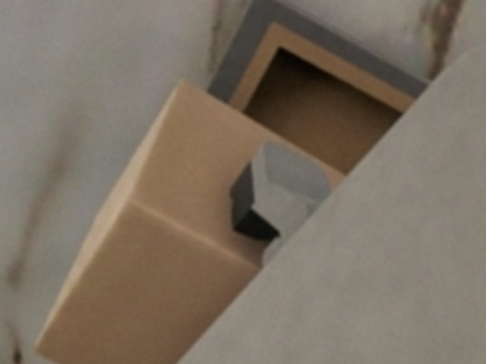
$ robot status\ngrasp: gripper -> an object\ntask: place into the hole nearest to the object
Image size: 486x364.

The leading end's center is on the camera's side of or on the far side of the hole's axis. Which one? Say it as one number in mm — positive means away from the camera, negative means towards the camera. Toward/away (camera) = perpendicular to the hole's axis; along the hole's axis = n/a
4.0
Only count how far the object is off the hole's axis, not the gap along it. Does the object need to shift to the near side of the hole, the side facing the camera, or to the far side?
near
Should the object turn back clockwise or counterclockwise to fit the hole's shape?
counterclockwise
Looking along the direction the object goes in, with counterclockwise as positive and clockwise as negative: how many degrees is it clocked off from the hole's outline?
-5°
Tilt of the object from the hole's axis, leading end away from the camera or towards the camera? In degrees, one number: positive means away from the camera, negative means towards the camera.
-15
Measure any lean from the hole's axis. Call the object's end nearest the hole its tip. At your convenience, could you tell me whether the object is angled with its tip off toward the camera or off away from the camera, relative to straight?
Toward
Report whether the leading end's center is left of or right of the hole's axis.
left
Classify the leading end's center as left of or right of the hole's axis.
left
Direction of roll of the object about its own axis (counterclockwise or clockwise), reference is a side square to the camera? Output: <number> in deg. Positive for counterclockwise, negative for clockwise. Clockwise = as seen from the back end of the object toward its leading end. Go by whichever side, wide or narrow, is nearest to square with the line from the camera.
-20
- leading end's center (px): [218, 199]
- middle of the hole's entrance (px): [312, 167]
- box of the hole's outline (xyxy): [196, 44, 438, 273]
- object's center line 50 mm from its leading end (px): [192, 314]
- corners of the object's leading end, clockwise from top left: [181, 75], [355, 180], [248, 295], [96, 216]
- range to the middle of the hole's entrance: 22.1 cm
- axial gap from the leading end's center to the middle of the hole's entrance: 30.3 mm
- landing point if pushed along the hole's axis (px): [227, 169]
